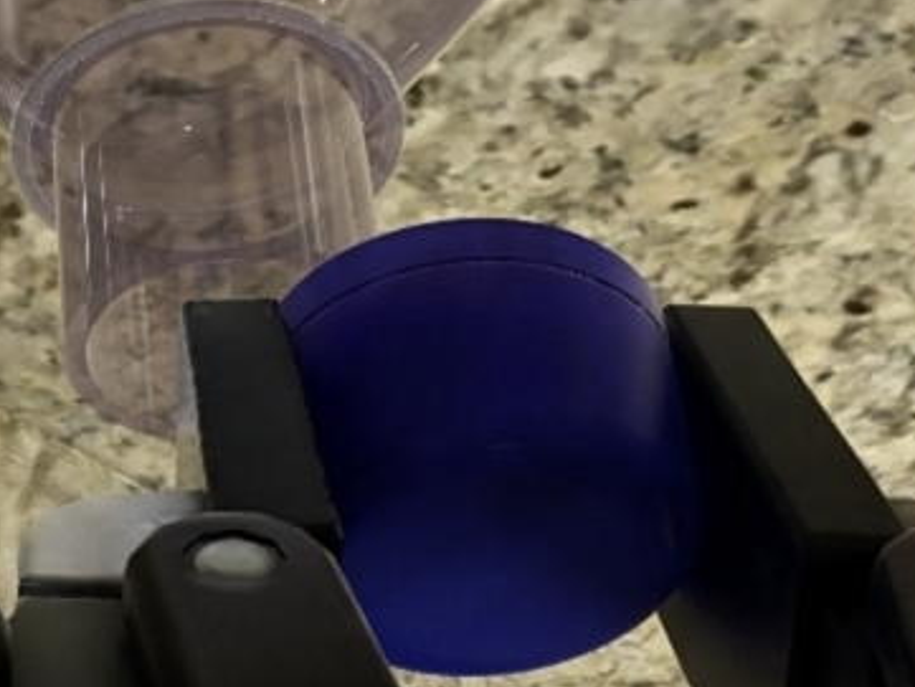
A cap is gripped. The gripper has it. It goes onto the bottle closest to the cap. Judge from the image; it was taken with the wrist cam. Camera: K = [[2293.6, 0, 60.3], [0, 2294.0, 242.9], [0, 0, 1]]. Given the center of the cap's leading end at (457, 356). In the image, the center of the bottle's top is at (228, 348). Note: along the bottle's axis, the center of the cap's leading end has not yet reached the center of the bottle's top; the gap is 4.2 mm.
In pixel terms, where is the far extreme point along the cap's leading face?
(468, 480)

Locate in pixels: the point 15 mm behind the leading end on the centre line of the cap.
(483, 521)

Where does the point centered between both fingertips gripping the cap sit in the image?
(450, 417)

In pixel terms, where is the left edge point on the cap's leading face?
(255, 380)

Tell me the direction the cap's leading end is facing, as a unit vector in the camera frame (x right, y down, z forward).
[0.00, -0.72, 0.69]

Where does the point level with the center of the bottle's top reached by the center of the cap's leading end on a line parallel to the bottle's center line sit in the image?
(449, 311)

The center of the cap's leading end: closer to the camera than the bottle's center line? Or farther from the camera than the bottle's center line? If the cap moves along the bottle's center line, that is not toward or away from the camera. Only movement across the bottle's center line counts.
closer

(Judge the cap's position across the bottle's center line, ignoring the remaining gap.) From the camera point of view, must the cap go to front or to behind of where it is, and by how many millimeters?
To behind, 1 mm

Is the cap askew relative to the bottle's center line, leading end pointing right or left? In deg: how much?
right, 2°

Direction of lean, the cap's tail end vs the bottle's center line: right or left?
left

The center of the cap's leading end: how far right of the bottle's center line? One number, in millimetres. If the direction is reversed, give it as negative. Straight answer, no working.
17

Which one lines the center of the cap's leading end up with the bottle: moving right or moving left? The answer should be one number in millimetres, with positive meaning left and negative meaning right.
17

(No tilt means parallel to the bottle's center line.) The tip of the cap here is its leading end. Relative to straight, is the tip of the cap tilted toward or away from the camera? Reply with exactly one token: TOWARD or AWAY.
AWAY
